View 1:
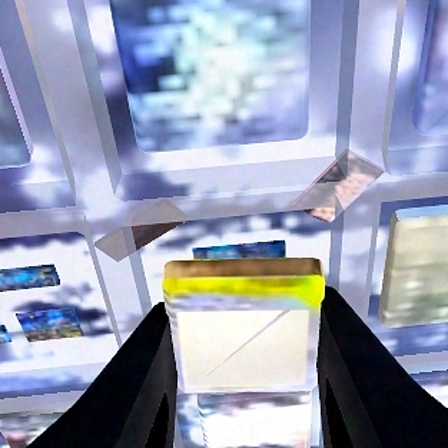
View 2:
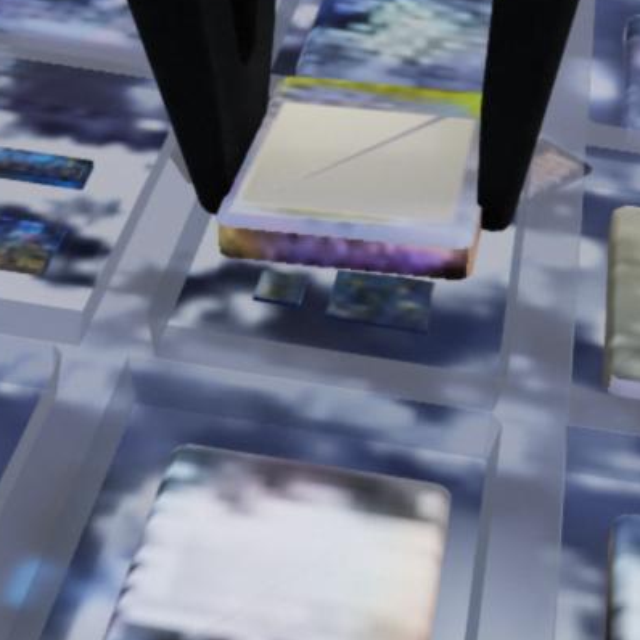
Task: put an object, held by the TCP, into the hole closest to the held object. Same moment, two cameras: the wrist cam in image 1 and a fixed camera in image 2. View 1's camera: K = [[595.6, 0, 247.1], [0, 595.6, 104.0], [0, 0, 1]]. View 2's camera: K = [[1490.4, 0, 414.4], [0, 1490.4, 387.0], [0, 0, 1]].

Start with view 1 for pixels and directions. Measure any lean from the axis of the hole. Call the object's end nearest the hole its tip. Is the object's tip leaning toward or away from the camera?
It's leaning away from the camera.
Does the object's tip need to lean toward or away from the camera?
It needs to lean toward the camera.
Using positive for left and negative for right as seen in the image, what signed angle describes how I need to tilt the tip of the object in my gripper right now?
5°
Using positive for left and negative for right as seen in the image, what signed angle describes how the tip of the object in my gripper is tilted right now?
-5°
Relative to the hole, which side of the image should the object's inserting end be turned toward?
Left
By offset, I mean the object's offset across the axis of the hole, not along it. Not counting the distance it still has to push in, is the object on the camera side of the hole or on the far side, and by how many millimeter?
On the camera side, 0.6 mm.
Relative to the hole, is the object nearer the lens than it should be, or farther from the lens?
Nearer
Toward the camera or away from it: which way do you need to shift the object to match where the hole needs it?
Away
